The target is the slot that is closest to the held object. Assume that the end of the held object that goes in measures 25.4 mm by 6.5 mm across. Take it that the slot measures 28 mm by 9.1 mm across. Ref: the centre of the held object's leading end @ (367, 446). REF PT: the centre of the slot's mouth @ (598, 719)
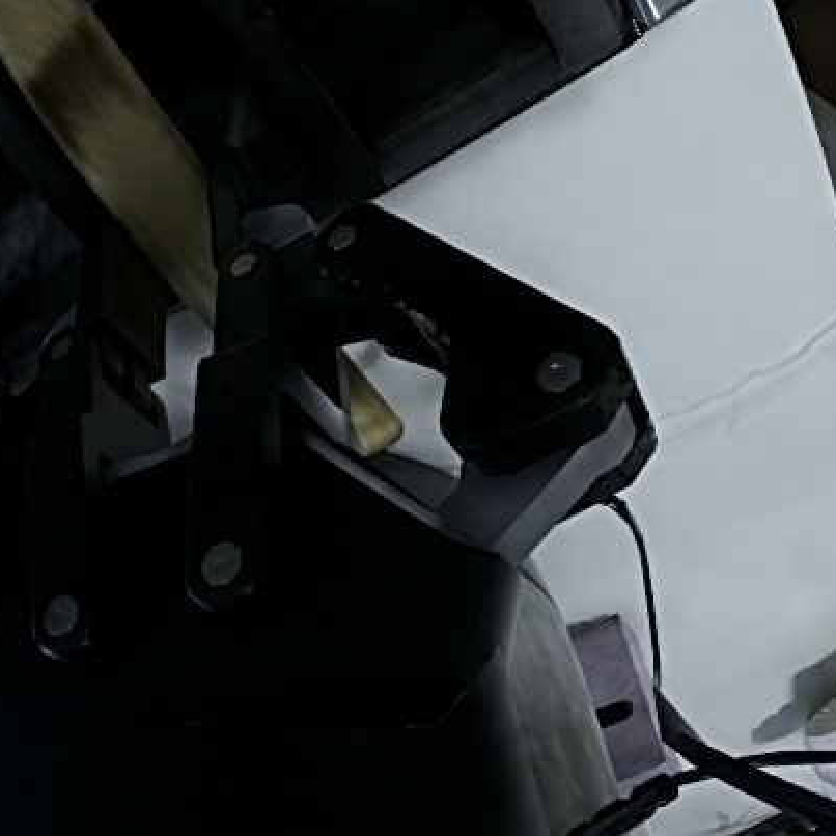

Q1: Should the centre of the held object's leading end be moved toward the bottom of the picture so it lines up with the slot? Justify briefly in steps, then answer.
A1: Leading end at (367, 446), slot at (598, 719)
Gap along the axis ≈ 210.3 mm
Pushed straight in, it lands at (594, 677)
Its miss has a component of 42.0 px toward the top of the picture
Scale that way ≈ 1.87 px/mm
Offset = 42.0 / 1.87 = 22.5 mm
Final answer: Yes
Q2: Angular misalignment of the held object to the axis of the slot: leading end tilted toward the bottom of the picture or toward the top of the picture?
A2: Up
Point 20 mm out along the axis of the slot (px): (584, 708)
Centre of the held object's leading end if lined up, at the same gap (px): (363, 509)
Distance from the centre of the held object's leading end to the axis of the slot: 22.6 mm
